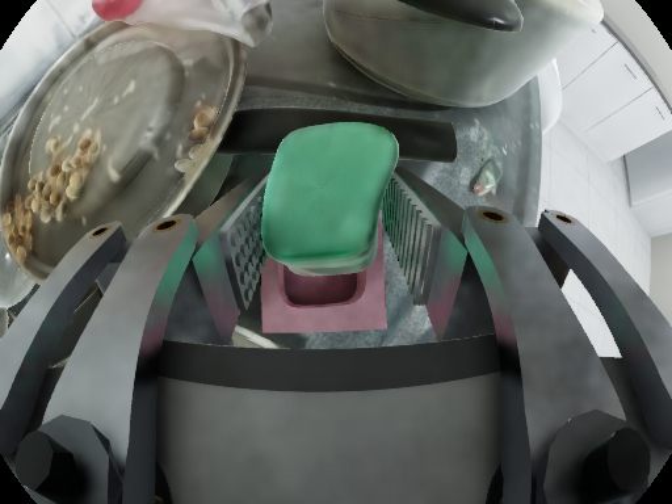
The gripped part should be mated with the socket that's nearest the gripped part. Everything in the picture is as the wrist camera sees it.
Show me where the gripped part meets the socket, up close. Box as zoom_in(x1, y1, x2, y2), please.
zoom_in(220, 100, 490, 370)
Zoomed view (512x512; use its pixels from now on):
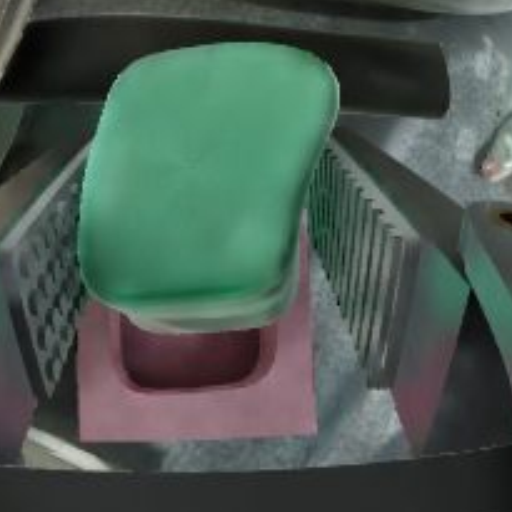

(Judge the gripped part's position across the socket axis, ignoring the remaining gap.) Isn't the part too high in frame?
Yes

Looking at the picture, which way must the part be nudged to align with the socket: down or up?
Down

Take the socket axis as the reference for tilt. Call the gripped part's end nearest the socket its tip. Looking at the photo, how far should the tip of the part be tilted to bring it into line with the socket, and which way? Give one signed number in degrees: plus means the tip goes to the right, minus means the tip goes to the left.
-4.8°

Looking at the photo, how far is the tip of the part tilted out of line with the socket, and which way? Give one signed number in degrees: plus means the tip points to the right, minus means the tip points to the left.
4.8°

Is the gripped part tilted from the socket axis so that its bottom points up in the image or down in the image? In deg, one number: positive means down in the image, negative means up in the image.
-2.1
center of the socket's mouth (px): (195, 295)
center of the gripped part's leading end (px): (210, 229)
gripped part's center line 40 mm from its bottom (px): (206, 170)
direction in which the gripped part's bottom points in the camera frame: [-0.01, 0.11, 0.99]
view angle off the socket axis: 7.9 degrees
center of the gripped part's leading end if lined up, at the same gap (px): (198, 283)
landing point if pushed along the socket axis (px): (204, 248)
